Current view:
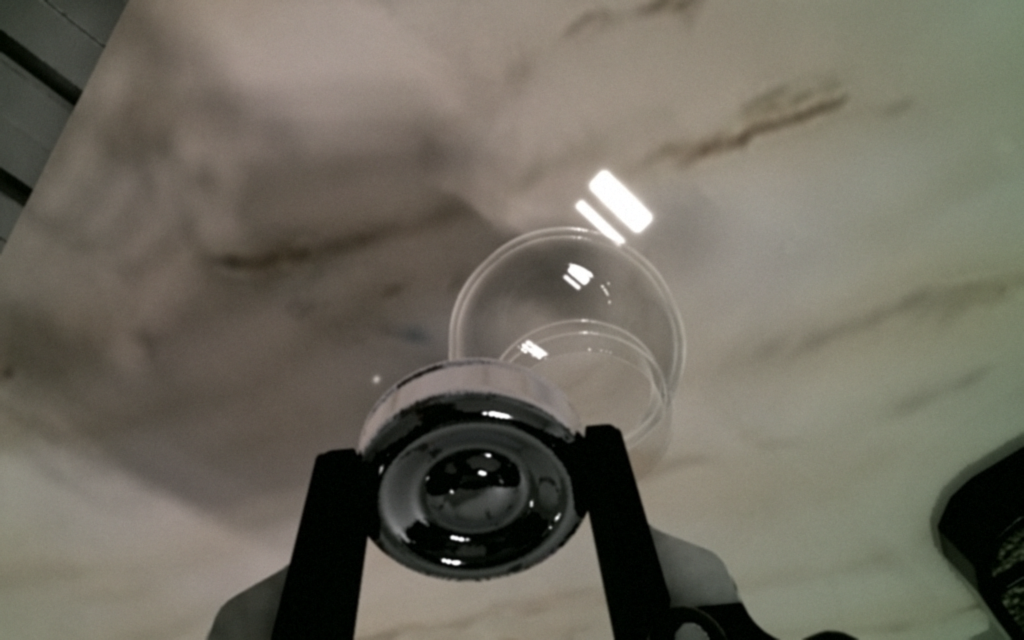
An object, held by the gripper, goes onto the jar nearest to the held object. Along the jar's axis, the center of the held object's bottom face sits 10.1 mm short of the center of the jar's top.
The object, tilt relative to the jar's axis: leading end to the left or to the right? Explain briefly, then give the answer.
Leading end at (474,456)
10 mm back along its center line: (474,485)
If it were straight, that would be at (471,485)
The difference has a component of 3.5 px to the right
At about 4.6 px/mm, that's 3.5 / 4.6 = 0.8 mm
Its back end leans asin(0.8 / 10) = 5° that way, so its leading end points to the left
Answer: Left

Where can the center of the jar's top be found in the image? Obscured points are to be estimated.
(581,430)

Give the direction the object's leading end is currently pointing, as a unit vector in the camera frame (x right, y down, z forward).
[-0.08, -0.41, 0.91]

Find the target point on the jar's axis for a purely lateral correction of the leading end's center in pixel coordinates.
(586,455)

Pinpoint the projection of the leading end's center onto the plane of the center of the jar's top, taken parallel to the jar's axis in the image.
(477,430)
